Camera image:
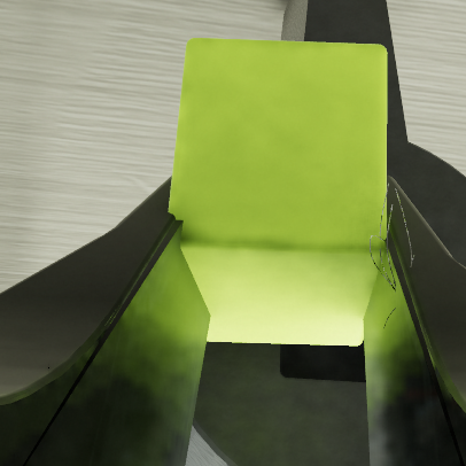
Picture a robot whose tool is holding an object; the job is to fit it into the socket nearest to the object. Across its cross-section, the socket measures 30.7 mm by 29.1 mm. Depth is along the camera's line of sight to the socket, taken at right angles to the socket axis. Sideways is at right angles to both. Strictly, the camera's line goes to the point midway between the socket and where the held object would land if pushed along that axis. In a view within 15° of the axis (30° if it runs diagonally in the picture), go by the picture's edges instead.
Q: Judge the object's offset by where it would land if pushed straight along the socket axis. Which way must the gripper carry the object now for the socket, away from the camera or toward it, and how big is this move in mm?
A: Away from the camera, 15.6 mm.
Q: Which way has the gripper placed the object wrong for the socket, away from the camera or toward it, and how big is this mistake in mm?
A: Toward the camera, 15.6 mm.
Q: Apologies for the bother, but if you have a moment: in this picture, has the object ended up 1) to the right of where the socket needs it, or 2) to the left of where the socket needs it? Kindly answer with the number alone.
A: 2
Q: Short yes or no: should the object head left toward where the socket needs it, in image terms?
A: No
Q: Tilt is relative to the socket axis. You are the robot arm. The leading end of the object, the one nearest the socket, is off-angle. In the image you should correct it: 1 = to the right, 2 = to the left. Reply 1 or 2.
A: 2
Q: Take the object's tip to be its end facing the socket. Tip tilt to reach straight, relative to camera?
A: 14° toward the camera.
